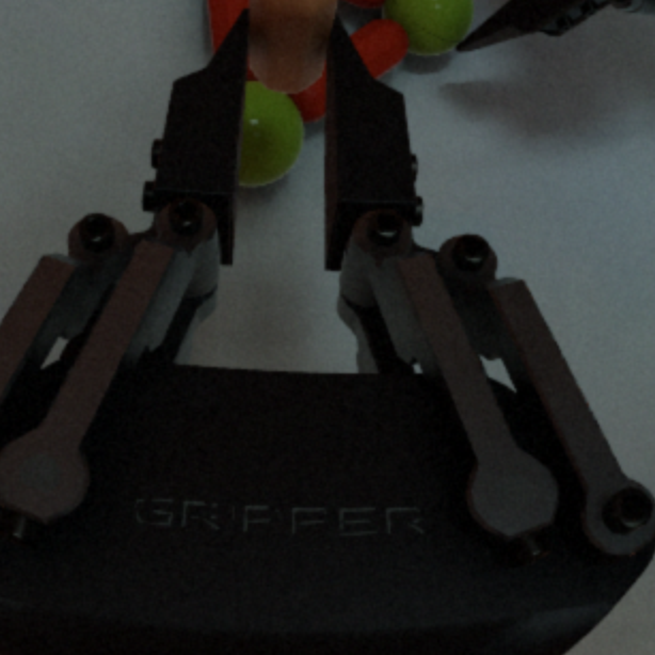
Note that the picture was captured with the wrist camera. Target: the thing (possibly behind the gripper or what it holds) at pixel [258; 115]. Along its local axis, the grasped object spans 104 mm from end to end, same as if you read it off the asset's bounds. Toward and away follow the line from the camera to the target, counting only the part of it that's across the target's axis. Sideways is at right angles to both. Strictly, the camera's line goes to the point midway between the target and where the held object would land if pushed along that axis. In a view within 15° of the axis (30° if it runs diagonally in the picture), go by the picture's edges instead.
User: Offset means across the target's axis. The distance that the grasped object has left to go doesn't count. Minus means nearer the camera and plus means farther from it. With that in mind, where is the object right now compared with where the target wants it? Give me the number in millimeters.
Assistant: -3 mm
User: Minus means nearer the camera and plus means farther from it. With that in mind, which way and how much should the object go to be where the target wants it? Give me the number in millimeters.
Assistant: +3 mm
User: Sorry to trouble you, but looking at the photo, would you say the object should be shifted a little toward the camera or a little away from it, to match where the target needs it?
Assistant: away
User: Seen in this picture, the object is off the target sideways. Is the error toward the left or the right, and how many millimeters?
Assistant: Toward the right, 5 mm
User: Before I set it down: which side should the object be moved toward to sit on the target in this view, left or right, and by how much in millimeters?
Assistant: Left, 5 millimeters
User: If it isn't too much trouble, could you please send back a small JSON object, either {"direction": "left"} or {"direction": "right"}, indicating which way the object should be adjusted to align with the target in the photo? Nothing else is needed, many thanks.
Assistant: {"direction": "left"}
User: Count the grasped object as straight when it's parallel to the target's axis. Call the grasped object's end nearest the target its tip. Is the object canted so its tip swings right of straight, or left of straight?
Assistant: Right
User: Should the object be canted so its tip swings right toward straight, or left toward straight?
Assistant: Left
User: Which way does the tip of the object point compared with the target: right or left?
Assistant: Right
